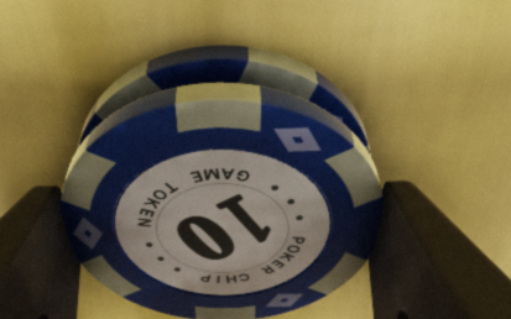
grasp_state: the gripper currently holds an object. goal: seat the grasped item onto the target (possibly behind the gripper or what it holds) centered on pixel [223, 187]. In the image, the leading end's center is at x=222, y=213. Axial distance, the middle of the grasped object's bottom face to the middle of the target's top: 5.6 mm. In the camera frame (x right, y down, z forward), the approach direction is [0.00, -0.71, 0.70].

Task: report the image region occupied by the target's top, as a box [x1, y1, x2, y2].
[75, 61, 372, 276]

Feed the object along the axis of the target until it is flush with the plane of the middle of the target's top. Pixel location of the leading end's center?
x=223, y=183

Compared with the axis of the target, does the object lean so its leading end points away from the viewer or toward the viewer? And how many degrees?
0°

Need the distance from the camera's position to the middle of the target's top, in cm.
8.1 cm

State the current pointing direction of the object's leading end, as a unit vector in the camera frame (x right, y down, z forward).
[0.00, -0.71, 0.71]

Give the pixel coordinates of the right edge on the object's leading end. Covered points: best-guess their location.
x=377, y=215

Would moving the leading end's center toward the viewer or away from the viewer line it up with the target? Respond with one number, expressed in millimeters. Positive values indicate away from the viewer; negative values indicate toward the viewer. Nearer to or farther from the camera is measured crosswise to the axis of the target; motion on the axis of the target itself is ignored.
+1

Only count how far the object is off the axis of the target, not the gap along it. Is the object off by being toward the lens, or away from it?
Toward the lens, 1 mm.
